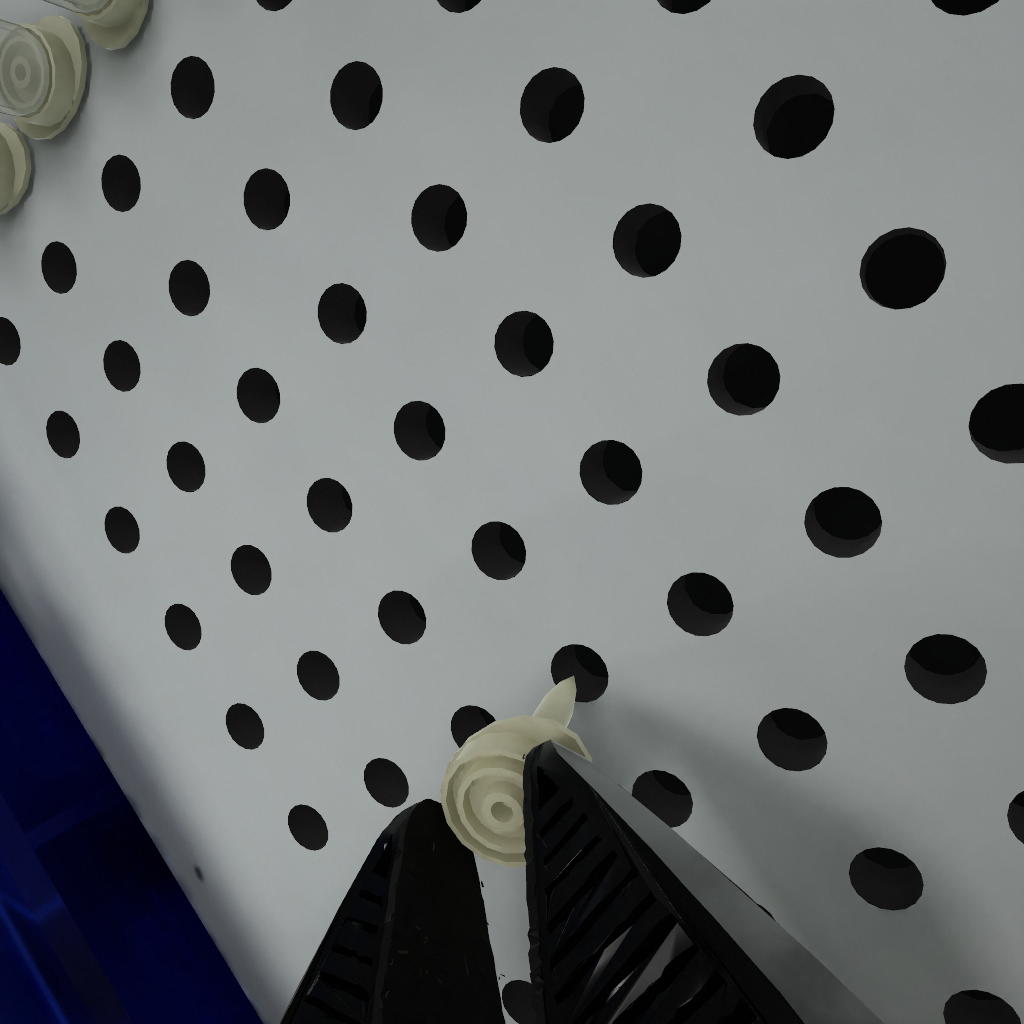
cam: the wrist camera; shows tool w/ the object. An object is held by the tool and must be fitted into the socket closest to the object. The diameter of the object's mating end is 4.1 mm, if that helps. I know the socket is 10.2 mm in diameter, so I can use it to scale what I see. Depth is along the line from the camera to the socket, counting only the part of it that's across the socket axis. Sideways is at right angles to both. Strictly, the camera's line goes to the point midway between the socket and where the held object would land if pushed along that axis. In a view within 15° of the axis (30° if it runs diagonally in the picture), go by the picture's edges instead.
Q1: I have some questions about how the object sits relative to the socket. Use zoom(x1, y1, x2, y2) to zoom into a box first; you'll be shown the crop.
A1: zoom(480, 610, 660, 790)
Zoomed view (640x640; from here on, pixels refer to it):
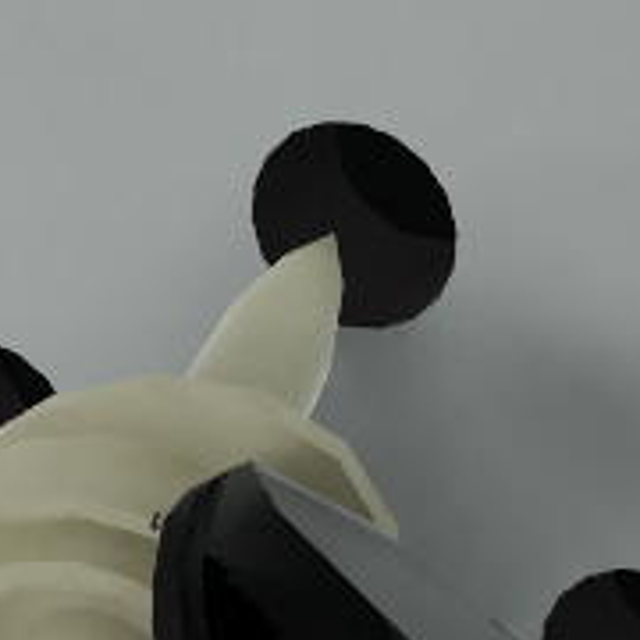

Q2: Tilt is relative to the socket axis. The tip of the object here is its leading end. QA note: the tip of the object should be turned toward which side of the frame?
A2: Right

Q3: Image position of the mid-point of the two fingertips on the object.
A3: (49, 611)

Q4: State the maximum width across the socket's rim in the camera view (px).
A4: 223

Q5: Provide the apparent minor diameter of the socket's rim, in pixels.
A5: 187

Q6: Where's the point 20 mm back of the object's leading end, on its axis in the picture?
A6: (219, 450)

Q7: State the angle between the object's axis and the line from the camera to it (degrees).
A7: 30

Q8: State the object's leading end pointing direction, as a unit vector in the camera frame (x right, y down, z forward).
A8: [0.30, -0.27, 0.92]

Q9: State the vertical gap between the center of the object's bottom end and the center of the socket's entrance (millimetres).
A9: 1.4

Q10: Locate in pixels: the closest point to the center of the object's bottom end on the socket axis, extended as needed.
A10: (342, 236)

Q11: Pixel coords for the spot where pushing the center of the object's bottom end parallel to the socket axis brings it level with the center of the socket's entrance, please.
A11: (345, 221)
